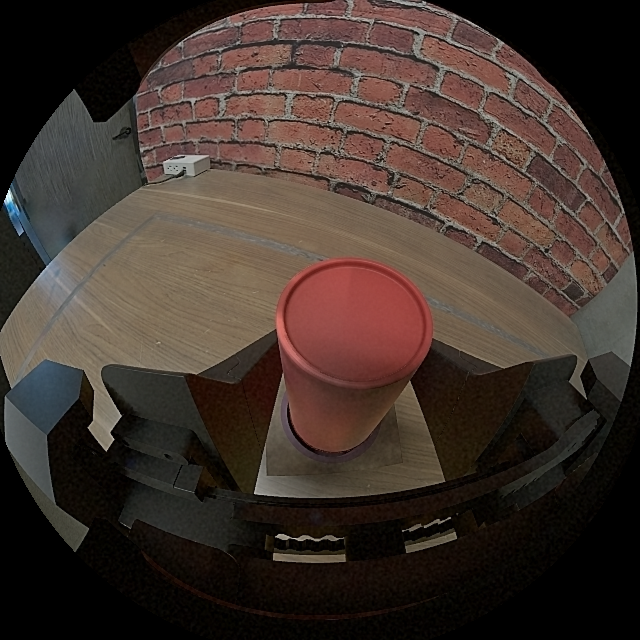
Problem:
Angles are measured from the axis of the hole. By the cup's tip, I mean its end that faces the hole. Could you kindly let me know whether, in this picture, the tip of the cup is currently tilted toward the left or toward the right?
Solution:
The tip is tilted toward the right.
